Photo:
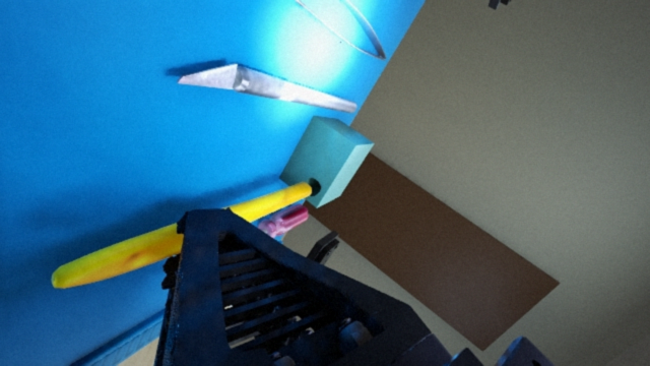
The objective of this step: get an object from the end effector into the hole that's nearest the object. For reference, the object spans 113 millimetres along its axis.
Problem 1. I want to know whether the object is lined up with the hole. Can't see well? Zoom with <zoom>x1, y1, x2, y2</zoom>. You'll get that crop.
<zoom>240, 110, 350, 220</zoom>
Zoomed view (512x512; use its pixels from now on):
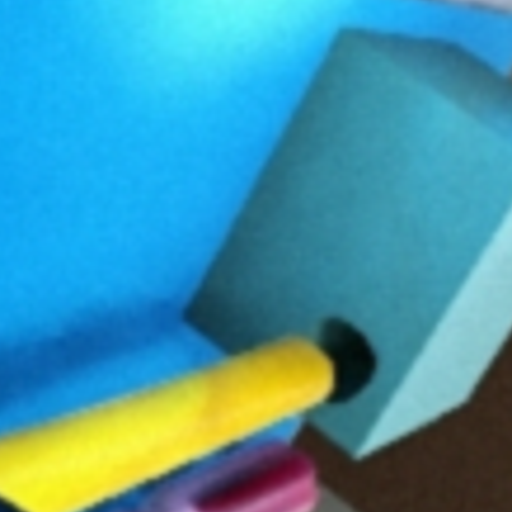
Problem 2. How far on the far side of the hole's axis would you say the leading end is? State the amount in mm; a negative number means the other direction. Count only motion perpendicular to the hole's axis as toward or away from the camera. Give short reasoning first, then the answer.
Leading end at (312, 366), hole at (334, 360)
Gap along the axis ≈ 6.4 mm
Pushed straight in, it lands at (335, 358)
Its miss has a component of 1.5 px toward the camera
Scale that way ≈ 7.05 px/mm
Offset = 1.5 / 7.05 = 0.2 mm
Final answer: -0.2
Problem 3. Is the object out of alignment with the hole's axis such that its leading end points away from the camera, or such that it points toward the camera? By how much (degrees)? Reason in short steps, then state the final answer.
If it were straight, the object would be seen about 28° from end-on
It's seen about 39° from end-on
Its rear end leans 39 - 28 = 11° away from the camera, so its leading end points toward the camera
Final answer: toward, 11°
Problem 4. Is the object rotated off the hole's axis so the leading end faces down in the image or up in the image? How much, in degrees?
up, 1°
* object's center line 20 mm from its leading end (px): (206, 407)
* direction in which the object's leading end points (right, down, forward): [0.54, -0.21, 0.82]
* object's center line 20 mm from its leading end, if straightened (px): (230, 395)
